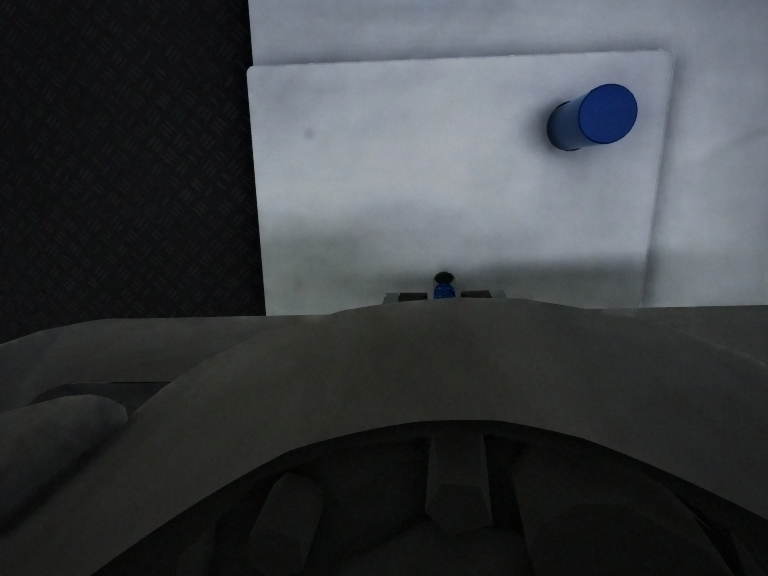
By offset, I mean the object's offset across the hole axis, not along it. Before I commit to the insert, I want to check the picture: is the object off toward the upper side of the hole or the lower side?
It's off toward the lower side in the picture.

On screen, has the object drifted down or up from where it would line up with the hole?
Down

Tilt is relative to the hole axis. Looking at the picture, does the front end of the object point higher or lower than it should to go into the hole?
higher

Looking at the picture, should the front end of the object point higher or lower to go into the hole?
lower

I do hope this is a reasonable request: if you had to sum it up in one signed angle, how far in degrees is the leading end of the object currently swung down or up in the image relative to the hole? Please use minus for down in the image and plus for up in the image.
+10.5°
